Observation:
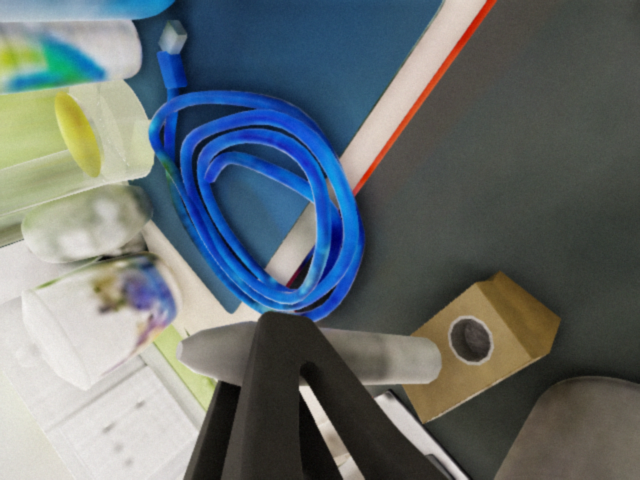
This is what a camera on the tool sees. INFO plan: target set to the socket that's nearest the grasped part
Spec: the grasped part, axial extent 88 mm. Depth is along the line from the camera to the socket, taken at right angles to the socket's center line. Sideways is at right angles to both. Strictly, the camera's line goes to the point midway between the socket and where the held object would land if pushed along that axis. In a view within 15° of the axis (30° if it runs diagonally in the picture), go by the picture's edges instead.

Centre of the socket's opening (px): (469, 340)
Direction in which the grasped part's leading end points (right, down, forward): [0.77, 0.21, 0.60]
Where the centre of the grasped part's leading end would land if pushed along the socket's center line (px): (459, 351)
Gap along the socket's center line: 21.7 mm
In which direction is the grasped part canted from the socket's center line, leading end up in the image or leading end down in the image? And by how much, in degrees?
Down, 10 degrees
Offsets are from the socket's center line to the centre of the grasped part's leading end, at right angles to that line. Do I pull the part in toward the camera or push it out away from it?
Pull it in toward the camera, 5.9 mm.
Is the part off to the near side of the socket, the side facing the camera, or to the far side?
far
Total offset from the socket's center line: 6.6 mm
